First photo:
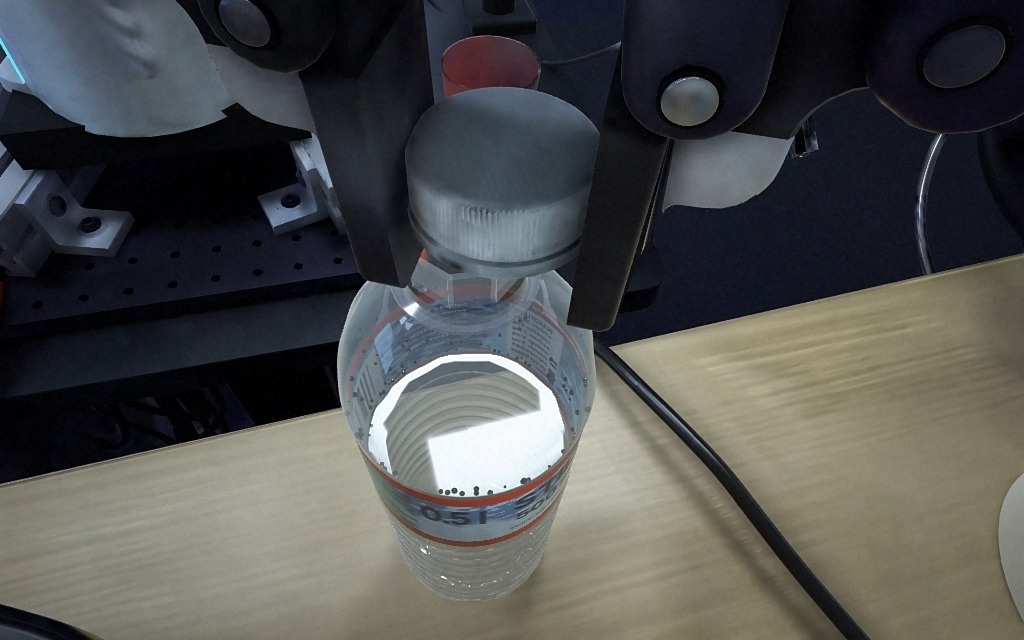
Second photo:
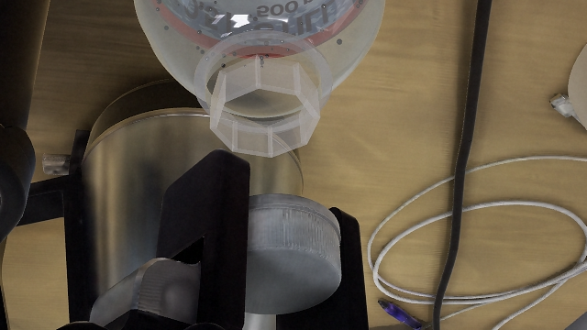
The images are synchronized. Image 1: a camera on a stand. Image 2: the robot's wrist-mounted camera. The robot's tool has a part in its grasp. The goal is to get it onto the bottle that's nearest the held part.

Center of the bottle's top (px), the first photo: x=464, y=233
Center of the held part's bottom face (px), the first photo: x=503, y=207
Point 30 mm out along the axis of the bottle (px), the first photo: x=460, y=92
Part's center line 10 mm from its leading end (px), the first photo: x=505, y=154
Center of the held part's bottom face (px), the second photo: x=271, y=233
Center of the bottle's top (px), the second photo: x=264, y=123
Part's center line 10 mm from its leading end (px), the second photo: x=273, y=275
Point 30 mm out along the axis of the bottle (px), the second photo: x=269, y=245
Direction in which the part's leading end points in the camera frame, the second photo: [-0.05, -0.77, 0.63]
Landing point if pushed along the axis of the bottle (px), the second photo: x=268, y=164
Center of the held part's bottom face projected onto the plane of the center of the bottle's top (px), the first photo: x=500, y=285
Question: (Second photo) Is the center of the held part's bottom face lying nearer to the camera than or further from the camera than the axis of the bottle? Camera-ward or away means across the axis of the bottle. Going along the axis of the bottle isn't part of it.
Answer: Further
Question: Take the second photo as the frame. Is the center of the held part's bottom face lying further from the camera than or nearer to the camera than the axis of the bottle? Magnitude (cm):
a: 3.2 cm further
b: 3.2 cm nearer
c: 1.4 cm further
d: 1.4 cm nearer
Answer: c
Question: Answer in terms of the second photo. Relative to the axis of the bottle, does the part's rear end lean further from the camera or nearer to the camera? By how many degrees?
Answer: Nearer, 1°
